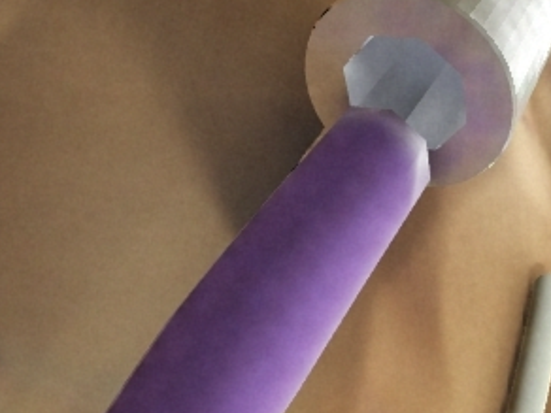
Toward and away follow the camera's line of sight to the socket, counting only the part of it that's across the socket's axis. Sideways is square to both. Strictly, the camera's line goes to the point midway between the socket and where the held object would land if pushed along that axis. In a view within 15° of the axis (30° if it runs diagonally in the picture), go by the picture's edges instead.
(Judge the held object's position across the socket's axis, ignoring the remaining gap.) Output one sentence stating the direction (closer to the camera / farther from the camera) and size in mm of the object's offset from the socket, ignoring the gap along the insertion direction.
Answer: The object is 7.6 mm farther from the camera.
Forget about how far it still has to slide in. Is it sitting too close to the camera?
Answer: No
